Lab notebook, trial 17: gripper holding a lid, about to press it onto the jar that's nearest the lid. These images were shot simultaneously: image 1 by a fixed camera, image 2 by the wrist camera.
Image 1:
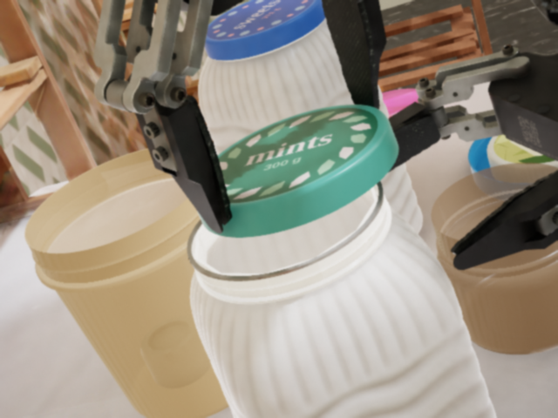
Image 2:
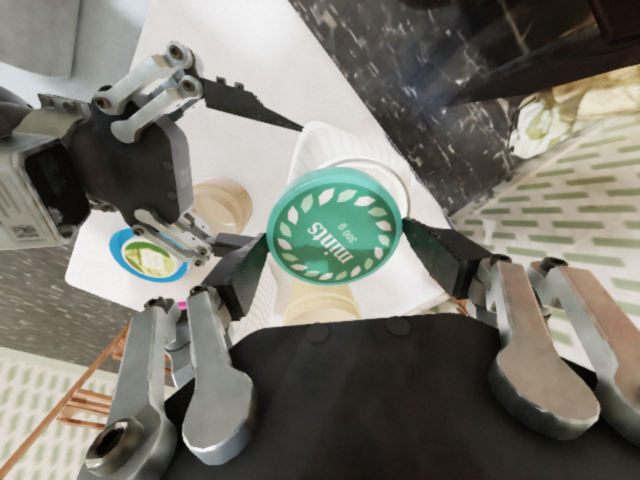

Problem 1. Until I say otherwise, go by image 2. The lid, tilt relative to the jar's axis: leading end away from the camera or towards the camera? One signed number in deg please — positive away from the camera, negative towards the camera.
-4
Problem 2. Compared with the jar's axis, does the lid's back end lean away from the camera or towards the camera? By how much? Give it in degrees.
4 deg away
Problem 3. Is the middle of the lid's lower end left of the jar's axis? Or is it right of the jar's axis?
left
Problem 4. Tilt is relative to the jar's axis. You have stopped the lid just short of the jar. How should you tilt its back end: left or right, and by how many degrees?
Right, 2°
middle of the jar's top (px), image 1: (283, 215)
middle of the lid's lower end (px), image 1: (298, 179)
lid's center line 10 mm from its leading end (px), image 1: (289, 158)
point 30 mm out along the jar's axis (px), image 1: (259, 153)
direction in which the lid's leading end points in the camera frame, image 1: [0.36, 0.84, 0.40]
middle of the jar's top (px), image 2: (351, 221)
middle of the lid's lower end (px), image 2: (332, 231)
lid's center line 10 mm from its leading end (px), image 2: (334, 239)
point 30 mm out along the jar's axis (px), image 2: (361, 243)
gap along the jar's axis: 8 mm
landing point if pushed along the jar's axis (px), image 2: (331, 225)
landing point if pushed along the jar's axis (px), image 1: (304, 196)
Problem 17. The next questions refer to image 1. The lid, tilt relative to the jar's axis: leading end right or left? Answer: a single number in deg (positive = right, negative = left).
2
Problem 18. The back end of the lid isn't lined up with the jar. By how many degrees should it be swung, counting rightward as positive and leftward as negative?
+2°
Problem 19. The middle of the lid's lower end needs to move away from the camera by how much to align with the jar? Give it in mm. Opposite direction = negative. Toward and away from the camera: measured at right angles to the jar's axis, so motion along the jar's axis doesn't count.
-10
